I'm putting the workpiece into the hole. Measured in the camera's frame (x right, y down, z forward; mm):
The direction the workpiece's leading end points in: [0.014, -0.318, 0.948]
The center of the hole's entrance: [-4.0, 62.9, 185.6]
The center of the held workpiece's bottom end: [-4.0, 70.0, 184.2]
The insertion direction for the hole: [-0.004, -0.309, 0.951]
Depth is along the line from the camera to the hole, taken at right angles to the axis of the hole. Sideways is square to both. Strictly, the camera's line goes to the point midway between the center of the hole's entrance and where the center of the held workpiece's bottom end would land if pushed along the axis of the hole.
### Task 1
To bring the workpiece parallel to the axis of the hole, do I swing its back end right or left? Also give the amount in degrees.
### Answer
right, 1°
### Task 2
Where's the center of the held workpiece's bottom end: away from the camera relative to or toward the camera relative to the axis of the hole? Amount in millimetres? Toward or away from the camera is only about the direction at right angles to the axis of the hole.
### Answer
away, 6.3 mm
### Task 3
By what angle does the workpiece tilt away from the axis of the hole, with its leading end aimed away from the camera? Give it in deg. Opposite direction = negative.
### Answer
-1
